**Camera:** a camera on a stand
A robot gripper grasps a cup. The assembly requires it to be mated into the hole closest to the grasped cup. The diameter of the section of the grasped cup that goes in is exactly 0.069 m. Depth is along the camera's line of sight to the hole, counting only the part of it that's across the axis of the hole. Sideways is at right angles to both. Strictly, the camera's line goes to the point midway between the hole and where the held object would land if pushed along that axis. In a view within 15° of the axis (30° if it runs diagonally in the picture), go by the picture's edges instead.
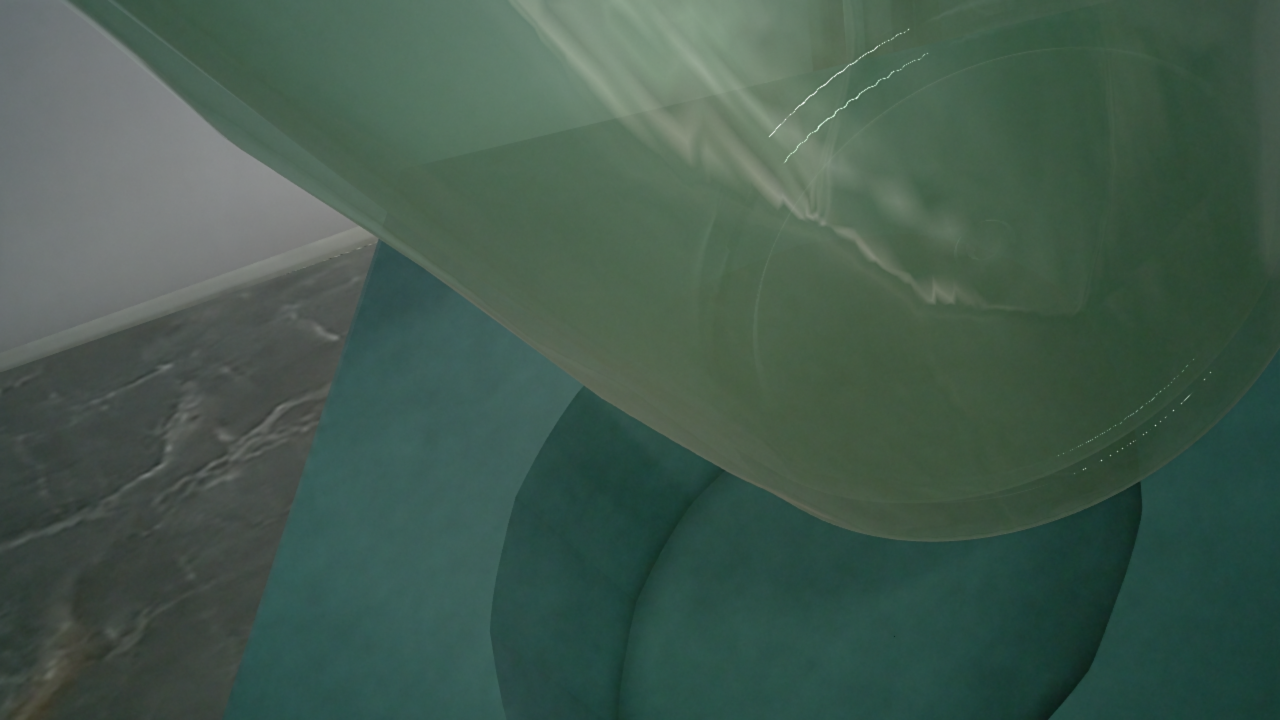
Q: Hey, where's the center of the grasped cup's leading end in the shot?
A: [993, 261]
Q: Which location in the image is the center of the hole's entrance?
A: [787, 521]
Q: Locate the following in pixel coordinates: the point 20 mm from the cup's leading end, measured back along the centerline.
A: [908, 130]
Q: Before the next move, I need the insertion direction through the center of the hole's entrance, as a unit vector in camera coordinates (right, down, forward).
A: [0.49, 0.53, 0.69]
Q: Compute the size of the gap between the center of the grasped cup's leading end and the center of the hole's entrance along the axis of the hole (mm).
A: 10.8
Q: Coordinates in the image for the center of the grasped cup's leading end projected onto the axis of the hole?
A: [738, 468]
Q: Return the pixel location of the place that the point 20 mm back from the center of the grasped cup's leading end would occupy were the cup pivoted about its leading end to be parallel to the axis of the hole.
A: [912, 127]
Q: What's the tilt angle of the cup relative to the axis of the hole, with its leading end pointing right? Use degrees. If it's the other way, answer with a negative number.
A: 1
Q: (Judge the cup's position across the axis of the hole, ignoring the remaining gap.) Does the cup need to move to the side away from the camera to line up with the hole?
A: No
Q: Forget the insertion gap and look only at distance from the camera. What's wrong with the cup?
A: Too far from the camera.
